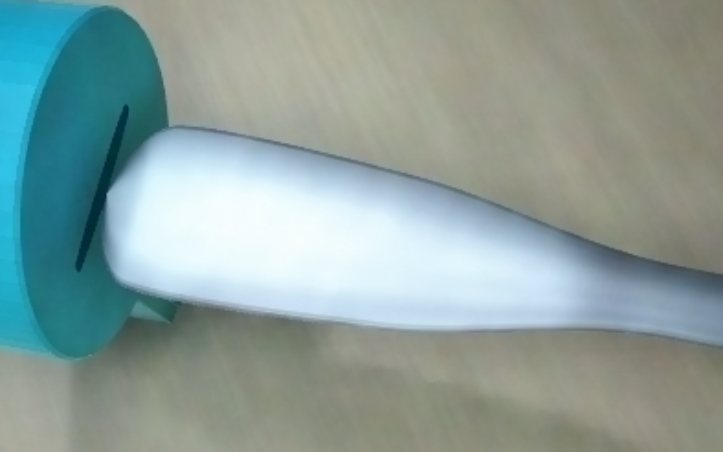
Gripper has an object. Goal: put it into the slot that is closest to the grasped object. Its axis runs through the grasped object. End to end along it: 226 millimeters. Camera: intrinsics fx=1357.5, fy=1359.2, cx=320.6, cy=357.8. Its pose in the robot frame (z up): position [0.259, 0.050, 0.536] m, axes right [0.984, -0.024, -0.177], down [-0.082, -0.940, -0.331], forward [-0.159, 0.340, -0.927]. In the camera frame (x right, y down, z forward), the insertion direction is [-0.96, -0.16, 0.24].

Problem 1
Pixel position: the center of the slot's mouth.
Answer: (103,187)
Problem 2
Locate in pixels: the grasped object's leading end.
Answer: (109,195)
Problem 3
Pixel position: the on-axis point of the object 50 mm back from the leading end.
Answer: (507,281)
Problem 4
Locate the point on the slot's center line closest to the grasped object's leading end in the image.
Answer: (124,190)
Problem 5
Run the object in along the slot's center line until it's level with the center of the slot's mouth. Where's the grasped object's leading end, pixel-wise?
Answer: (87,192)
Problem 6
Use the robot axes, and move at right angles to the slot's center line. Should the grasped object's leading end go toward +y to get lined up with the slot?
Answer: yes
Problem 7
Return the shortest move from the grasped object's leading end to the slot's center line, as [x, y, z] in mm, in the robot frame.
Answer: [0.7, 2.5, -3.8]
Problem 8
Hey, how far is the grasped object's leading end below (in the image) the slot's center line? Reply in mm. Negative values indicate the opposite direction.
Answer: 0.9
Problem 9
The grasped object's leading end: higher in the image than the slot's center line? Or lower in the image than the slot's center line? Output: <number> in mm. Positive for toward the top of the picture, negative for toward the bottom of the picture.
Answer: -0.9
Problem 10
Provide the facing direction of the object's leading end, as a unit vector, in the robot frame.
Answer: [-0.95, 0.31, 0.03]
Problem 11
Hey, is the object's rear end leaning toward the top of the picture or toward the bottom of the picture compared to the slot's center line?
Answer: down
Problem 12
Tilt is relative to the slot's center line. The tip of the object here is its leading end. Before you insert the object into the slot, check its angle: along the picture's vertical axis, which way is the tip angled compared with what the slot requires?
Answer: Up
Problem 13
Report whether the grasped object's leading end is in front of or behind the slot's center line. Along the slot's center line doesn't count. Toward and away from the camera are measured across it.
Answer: in front
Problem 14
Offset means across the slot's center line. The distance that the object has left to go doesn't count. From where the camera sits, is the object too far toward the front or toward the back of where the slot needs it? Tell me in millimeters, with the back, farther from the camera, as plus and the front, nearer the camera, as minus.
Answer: -4.5 mm
